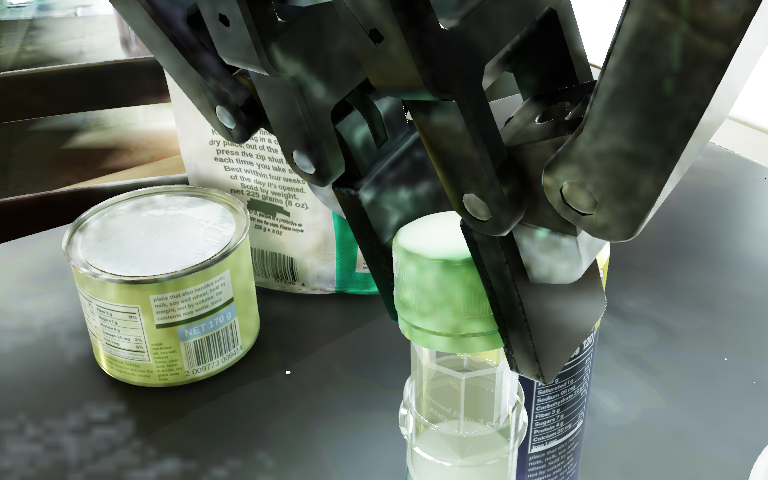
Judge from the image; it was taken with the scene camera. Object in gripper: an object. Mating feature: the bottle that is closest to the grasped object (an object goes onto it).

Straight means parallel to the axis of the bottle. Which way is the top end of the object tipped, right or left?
It's tipped left.
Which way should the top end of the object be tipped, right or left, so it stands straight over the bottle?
It should be tipped right.
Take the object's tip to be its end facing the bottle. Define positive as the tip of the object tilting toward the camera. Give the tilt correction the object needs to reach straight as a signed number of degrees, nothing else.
-9
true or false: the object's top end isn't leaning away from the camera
false
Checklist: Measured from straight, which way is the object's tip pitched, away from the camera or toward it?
The tip is pitched 9° toward the camera.
